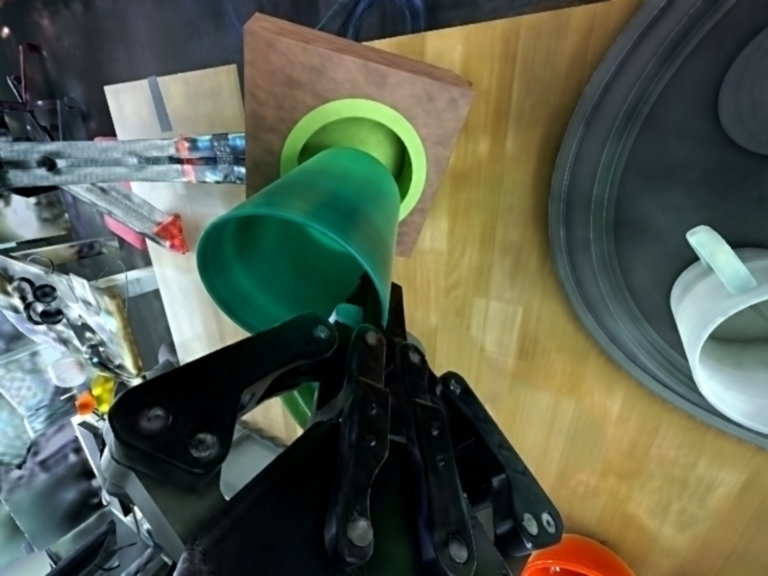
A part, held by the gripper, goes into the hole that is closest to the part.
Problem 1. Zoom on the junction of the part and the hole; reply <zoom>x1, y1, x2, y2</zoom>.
<zoom>170, 30, 460, 320</zoom>
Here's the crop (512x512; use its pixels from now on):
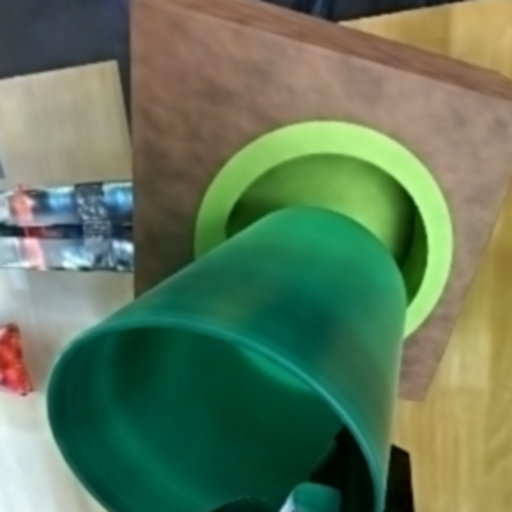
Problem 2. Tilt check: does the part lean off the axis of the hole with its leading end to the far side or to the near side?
Far side
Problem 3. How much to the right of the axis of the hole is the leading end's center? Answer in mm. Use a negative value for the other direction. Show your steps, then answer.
Leading end at (320, 294), hole at (327, 262)
Gap along the axis ≈ 10.8 mm
Pushed straight in, it lands at (317, 277)
Its miss has a component of 11.9 px left
Scale that way ≈ 3.07 px/mm
Offset = 11.9 / 3.07 = 3.9 mm
Answer: -3.9
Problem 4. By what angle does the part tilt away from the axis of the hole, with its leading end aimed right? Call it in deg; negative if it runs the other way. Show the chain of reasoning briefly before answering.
Leading end at (320, 294)
50 mm back along its center line: (265, 386)
If it were straight, that would be at (335, 393)
The difference has a component of 67.6 px left
At about 3.91 px/mm, that's 67.6 / 3.91 = 17.3 mm
Its rear end leans asin(17.3 / 50) = 20° that way, so its leading end points right
Answer: 20
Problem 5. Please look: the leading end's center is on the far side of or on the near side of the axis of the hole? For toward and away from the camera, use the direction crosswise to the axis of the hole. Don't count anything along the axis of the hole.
Far side
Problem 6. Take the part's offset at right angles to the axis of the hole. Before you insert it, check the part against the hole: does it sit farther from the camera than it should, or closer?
Farther
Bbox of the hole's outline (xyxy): [222, 152, 427, 347]
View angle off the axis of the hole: 27°
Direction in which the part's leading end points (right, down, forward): [0.21, -0.67, 0.72]
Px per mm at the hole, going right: 3.1
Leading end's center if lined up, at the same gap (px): (330, 278)
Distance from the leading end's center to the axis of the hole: 6.1 mm
